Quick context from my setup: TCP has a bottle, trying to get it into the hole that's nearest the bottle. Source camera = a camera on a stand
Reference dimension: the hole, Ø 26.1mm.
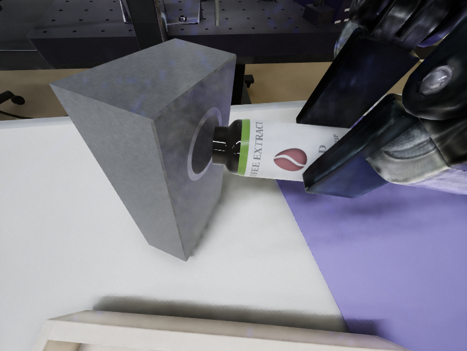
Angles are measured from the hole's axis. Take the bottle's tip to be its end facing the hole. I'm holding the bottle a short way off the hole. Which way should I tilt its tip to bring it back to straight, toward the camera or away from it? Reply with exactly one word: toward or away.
away
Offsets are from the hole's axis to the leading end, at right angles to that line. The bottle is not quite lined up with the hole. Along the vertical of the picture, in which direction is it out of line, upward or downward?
Upward
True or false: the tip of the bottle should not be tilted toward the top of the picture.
False
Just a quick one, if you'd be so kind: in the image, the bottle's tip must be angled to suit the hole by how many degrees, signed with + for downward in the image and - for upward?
-14°
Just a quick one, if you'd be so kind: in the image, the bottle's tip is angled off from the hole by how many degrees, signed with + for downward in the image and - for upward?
+14°
